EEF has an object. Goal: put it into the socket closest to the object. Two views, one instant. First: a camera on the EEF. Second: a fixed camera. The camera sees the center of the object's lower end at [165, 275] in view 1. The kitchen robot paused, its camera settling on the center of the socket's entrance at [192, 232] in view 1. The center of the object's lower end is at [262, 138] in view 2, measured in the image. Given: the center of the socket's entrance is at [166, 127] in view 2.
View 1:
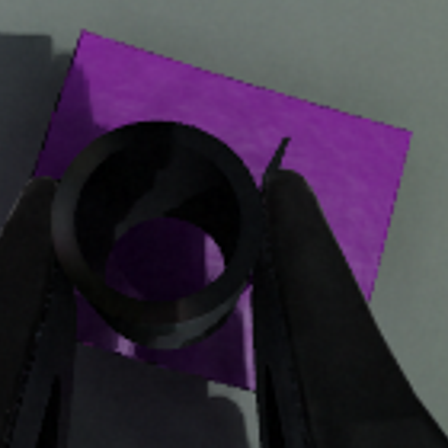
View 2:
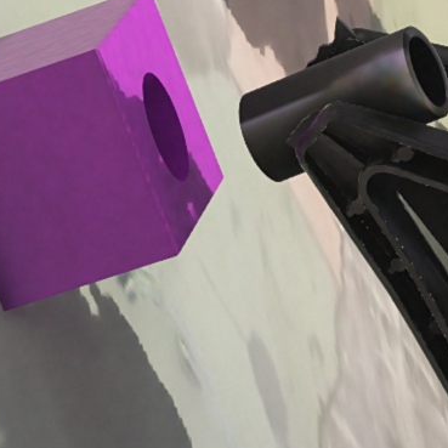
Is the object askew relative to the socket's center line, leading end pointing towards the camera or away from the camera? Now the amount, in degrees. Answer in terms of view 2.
9 degrees away
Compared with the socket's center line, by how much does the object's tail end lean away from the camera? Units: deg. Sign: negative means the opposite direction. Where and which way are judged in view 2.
-9
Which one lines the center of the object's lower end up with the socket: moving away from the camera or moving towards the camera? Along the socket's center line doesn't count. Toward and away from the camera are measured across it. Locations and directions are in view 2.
Away
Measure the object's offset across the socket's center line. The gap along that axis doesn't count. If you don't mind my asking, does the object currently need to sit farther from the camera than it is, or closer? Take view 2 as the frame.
farther
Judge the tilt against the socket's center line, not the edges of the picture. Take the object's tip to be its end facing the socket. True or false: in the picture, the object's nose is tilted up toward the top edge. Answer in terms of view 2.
False
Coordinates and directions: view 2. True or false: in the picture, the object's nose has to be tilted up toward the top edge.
True
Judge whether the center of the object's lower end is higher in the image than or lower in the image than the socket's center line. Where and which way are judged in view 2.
Lower
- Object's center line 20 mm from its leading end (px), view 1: [161, 248]
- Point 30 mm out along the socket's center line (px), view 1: [224, 219]
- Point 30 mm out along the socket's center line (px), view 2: [311, 78]
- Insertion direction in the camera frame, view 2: [-0.91, 0.30, 0.28]
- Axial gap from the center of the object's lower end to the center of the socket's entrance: 0.0177 m
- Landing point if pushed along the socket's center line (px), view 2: [176, 166]
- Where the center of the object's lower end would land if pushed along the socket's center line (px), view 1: [153, 275]
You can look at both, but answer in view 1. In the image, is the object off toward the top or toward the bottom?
Bottom
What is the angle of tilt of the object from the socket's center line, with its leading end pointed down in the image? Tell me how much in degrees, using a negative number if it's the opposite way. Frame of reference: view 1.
7
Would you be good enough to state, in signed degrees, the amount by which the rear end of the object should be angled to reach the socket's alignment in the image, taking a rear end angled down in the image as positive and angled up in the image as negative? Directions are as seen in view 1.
+7°
